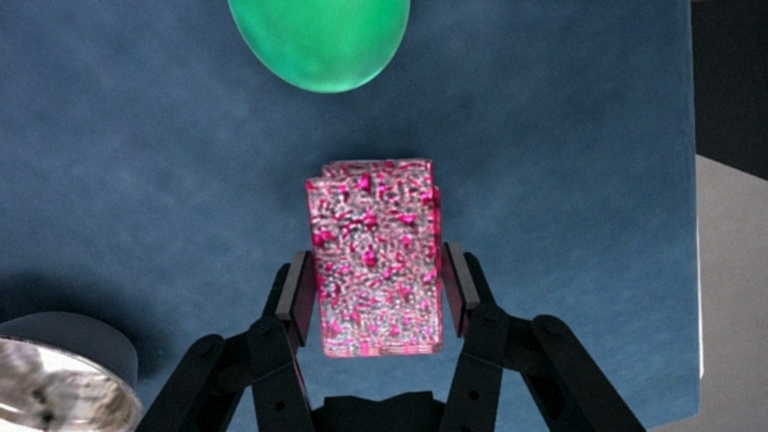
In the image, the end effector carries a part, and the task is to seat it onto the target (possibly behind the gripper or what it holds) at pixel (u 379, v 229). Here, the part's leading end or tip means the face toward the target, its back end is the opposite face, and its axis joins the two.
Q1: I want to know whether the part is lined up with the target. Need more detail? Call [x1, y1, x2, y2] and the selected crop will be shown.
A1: [200, 30, 570, 400]
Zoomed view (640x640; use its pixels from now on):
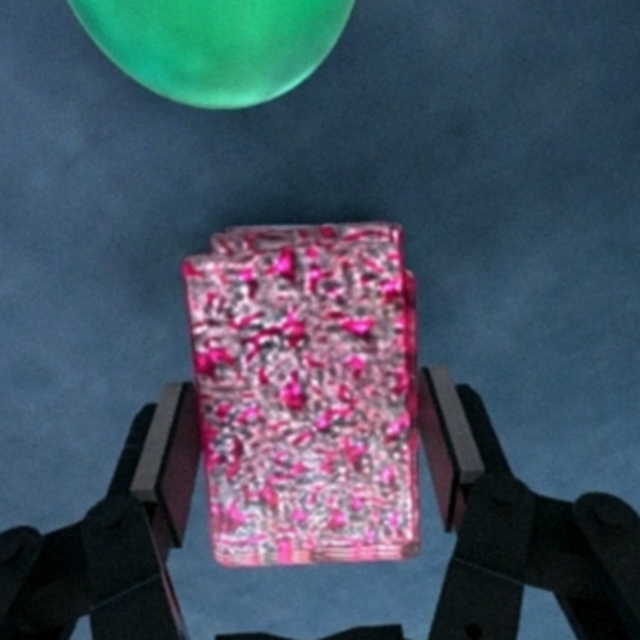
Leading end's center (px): (314, 423)
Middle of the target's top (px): (310, 344)
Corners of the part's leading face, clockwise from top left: (197, 277), (414, 266), (420, 556), (222, 565)
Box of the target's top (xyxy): [206, 220, 394, 441]
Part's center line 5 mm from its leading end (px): (314, 429)
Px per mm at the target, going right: 2.8
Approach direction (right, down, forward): [-0.04, -0.52, 0.85]
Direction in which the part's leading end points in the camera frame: [0.00, -0.16, 0.99]
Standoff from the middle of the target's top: 43 mm
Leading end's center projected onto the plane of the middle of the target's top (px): (310, 342)
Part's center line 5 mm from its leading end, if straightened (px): (315, 435)
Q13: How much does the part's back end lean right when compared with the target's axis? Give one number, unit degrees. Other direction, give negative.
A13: -1
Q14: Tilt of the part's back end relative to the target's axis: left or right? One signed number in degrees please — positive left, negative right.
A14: 1
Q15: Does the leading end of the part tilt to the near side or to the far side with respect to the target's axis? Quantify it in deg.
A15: Far side, 22°
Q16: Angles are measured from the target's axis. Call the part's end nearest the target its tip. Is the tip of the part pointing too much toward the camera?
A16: No
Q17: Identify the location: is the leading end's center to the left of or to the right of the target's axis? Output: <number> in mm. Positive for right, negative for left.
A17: 0
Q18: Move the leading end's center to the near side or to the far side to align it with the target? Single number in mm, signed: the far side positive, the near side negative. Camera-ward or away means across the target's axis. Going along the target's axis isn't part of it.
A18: 1
